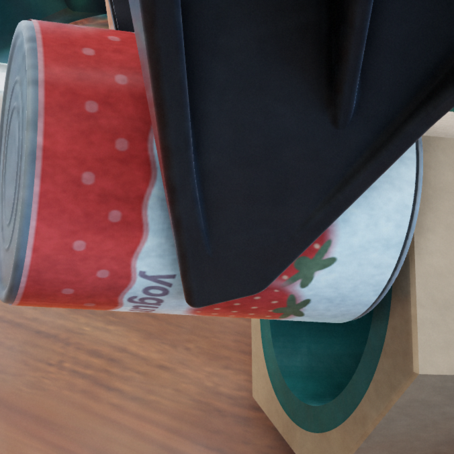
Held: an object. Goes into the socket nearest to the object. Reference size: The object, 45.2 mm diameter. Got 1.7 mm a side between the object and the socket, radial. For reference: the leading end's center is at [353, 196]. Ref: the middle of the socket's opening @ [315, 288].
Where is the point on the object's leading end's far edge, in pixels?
[300, 199]

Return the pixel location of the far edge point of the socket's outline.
[269, 281]

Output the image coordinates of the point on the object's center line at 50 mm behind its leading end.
[76, 171]

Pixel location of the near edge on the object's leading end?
[422, 192]

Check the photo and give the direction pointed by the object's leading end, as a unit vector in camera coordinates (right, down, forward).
[0.97, 0.05, 0.22]

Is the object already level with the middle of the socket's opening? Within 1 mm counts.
No

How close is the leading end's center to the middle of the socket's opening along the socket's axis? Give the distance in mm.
6.3 mm

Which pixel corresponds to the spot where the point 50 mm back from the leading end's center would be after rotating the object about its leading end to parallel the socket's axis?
[76, 175]

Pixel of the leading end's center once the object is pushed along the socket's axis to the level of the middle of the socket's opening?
[385, 198]

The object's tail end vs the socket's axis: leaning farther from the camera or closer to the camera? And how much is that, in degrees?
0 degrees

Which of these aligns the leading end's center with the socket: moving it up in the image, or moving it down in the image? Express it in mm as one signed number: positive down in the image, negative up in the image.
18.0

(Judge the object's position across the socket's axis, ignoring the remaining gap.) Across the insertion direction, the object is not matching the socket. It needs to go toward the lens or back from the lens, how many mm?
Back from the lens, 24.7 mm.

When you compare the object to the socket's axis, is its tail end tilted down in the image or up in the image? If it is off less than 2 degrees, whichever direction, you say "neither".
neither
